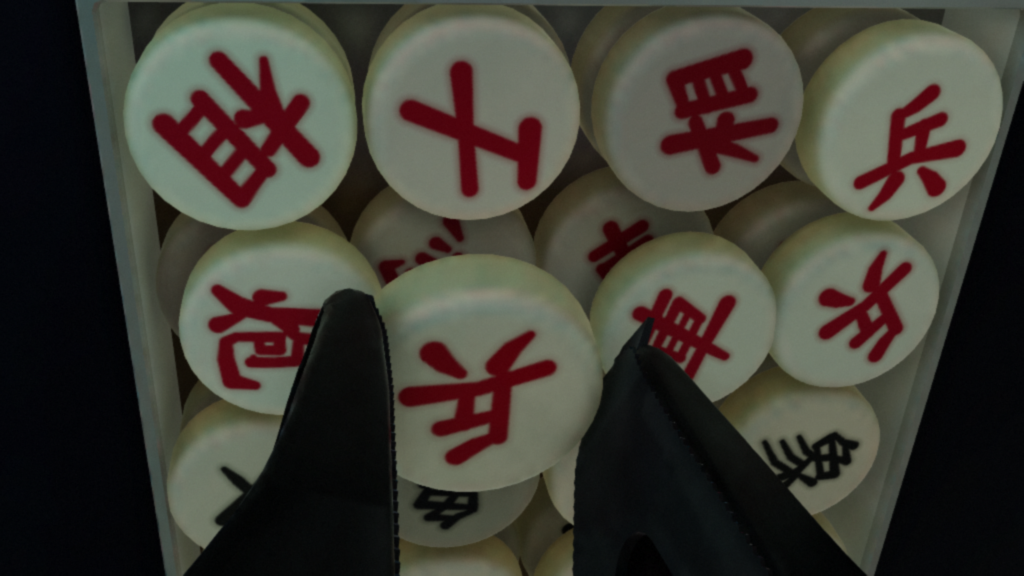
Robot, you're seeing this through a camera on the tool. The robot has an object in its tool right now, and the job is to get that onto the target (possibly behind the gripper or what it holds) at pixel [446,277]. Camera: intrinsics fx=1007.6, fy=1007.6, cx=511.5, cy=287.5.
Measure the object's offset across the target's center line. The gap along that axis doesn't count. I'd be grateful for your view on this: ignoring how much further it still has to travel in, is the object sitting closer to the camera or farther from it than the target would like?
closer

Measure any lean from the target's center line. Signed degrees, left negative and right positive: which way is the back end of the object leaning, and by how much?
-3°

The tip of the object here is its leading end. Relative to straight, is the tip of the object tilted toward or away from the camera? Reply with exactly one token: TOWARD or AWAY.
TOWARD

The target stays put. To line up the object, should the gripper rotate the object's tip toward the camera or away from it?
Rotate the tip 3° away from the camera.
